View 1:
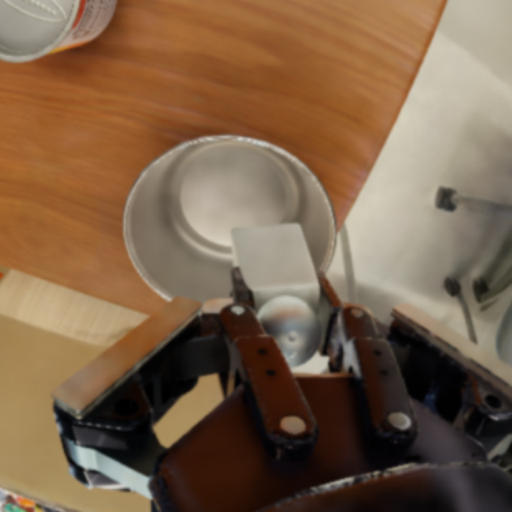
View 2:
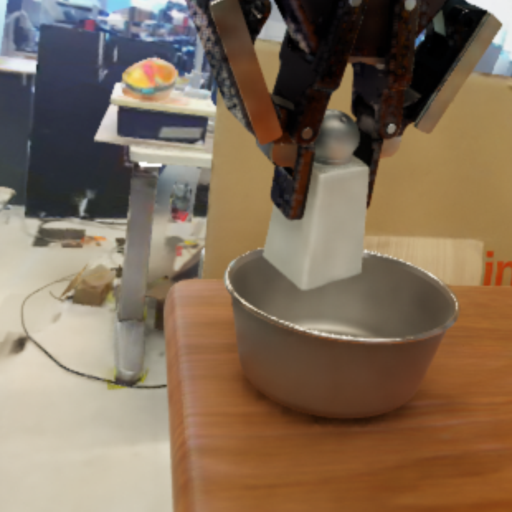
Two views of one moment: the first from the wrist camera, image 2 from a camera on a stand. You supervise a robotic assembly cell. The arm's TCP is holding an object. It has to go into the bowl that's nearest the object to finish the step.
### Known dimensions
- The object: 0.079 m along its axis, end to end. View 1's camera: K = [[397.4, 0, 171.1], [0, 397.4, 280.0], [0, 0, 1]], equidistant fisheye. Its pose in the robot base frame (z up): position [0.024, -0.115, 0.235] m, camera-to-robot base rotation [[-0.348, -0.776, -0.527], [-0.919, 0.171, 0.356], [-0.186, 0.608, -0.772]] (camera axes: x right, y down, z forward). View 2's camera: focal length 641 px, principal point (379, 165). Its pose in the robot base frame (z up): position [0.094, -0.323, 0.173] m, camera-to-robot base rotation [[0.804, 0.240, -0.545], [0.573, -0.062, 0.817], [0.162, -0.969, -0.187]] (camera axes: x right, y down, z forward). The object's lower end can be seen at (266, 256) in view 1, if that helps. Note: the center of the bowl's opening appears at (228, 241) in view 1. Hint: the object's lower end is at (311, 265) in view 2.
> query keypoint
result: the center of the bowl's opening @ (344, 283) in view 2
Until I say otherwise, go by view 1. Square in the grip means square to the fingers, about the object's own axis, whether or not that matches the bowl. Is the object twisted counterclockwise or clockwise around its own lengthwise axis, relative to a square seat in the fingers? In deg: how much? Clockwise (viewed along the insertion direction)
8° counterclockwise

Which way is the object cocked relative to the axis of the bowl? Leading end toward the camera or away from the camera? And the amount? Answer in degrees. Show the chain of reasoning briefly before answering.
Leading end at (266, 256)
50 mm back along its center line: (281, 309)
If it were straight, that would be at (266, 323)
The difference has a component of 13.2 px toward the camera
At about 1.79 px/mm, that's 13.2 / 1.79 = 7.4 mm
Its back end leans asin(7.4 / 50) = 9° that way, so its leading end points away from the camera
=> 9° away

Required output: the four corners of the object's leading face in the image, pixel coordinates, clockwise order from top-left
(230, 227), (299, 221), (299, 283), (235, 288)

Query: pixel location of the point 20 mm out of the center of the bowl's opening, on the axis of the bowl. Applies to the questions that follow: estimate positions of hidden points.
(225, 262)

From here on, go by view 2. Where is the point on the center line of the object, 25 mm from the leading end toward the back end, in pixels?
(318, 219)

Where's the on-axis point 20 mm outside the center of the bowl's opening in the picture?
(350, 246)

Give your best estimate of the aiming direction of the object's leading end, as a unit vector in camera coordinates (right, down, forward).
[-0.16, 0.92, 0.36]

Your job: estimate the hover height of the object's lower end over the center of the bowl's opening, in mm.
11.5

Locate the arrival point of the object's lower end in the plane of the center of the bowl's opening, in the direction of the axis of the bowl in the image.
(308, 287)

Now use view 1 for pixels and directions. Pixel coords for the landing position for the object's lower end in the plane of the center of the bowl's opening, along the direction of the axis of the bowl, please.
(266, 244)
